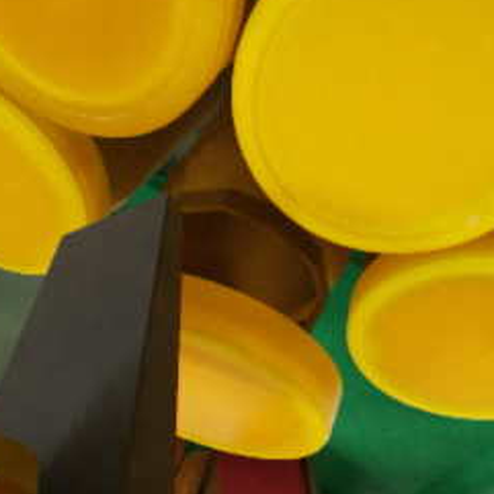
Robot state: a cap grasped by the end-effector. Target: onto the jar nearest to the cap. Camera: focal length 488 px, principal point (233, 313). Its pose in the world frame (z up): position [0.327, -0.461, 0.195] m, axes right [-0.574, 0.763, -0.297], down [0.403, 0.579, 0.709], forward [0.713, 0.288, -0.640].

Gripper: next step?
Tilt the cap's rear end 9 deg closer to the camera, pivoting on its leading end. Move the cap 3.0 mm left and 6.1 mm farther from the camera. Then guide it straight on.
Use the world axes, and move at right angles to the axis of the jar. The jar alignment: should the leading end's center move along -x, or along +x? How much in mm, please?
6.8 mm +x
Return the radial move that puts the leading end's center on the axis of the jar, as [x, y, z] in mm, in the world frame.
[6.8, -0.7, 0.0]
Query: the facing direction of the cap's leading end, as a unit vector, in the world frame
[-0.14, -0.06, -0.99]
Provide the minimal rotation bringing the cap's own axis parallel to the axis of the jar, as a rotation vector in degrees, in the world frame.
[4, -8, 0]
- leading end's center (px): (207, 358)
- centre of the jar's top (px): (225, 288)
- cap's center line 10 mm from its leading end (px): (190, 399)
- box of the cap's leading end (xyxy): [84, 269, 342, 422]
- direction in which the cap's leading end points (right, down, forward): [0.32, -0.79, 0.51]
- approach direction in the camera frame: [0.30, -0.71, 0.64]
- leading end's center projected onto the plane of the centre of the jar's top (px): (242, 278)
